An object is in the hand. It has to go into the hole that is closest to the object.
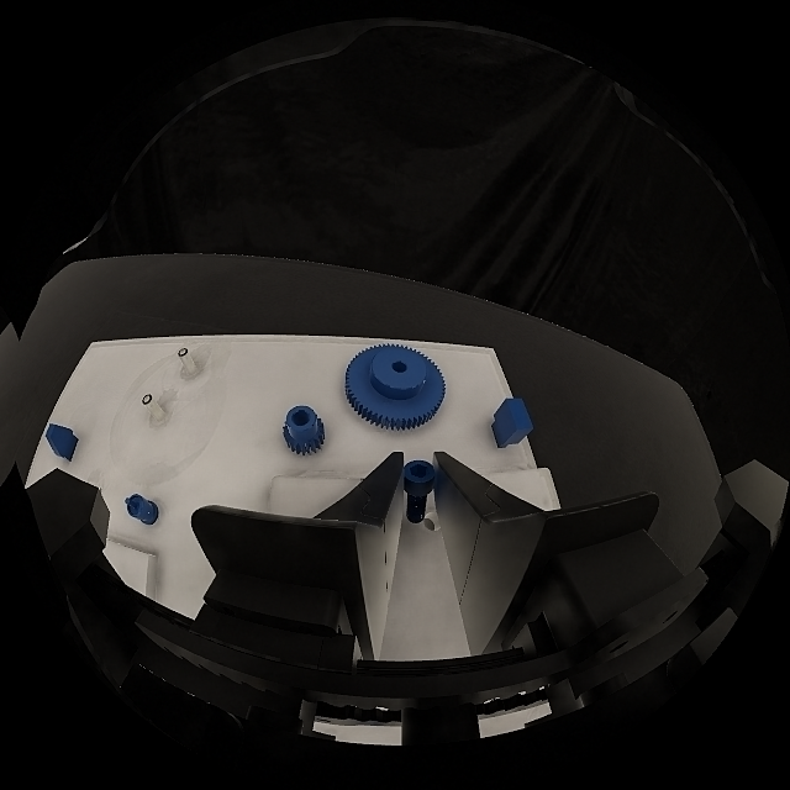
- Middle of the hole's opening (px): [433, 521]
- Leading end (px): [415, 516]
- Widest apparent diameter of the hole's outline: 19 px
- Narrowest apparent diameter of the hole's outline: 18 px
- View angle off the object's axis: 37.3°
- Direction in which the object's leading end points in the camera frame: [0.00, 0.88, 0.47]
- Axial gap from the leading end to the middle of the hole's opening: 5.8 mm
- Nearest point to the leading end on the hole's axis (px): [437, 518]
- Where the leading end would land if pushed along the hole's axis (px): [412, 518]
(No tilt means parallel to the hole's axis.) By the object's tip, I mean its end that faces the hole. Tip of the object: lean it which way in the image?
Left
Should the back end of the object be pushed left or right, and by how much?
Right, 8.2°
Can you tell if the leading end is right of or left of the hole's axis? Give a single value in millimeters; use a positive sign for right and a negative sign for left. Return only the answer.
-9.7
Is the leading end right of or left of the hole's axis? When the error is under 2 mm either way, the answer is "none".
Left
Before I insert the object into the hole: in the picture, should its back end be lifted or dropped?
Dropped
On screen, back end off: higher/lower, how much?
Higher, 24.0°
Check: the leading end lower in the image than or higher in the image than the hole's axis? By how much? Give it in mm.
1.0 mm higher
